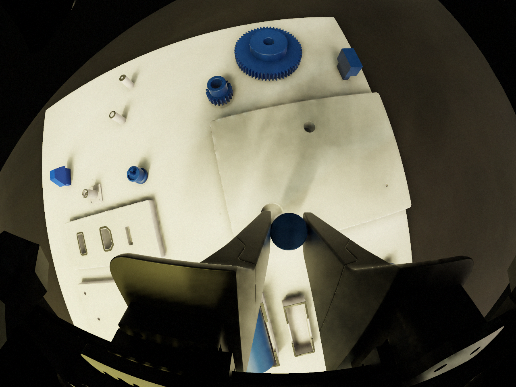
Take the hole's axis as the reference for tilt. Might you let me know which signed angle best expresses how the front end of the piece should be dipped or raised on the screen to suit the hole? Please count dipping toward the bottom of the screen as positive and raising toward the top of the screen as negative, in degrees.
-2°
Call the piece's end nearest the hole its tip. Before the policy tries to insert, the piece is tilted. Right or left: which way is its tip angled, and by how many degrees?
Right, 3 degrees
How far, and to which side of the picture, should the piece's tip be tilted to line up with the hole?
3° to the left
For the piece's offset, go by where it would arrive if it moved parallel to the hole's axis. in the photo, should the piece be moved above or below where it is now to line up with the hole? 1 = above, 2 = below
1
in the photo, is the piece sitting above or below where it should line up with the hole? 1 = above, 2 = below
2
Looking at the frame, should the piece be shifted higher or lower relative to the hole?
Higher
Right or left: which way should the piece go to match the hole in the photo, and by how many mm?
Left, 6.8 mm
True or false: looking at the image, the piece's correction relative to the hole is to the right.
False
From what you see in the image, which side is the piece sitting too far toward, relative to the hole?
The right
